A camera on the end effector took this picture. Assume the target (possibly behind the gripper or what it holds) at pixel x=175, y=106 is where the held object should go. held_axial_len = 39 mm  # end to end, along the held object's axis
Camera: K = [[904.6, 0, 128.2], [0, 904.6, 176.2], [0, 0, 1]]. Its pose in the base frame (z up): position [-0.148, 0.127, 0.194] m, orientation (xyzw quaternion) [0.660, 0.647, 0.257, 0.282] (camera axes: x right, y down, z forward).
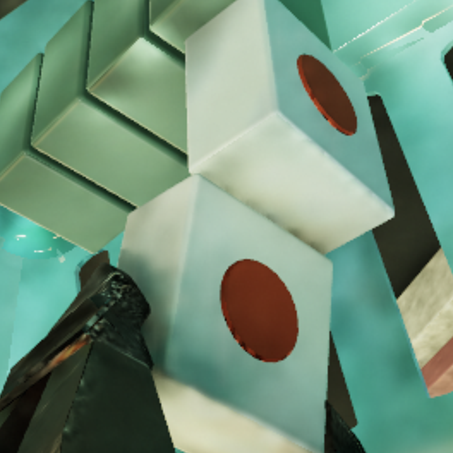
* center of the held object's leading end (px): (231, 236)
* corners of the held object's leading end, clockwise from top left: (126, 211), (197, 168), (335, 260), (259, 293)
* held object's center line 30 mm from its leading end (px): (211, 381)
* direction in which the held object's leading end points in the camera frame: [0.18, -0.78, 0.60]

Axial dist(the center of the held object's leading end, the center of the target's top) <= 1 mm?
no
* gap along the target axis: 3.86 cm
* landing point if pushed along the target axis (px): (221, 103)
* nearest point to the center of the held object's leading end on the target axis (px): (177, 238)

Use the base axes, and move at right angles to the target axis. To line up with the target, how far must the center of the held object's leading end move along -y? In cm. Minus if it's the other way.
1.01

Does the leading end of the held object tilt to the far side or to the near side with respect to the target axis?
near side

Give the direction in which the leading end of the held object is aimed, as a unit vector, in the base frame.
[-0.12, 0.16, -0.98]

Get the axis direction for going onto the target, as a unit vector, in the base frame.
[0.00, 0.00, -1.00]

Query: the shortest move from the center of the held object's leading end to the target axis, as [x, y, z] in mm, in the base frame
[0.7, -10.1, 0.0]

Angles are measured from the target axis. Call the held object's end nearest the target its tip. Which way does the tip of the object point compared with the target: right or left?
Right
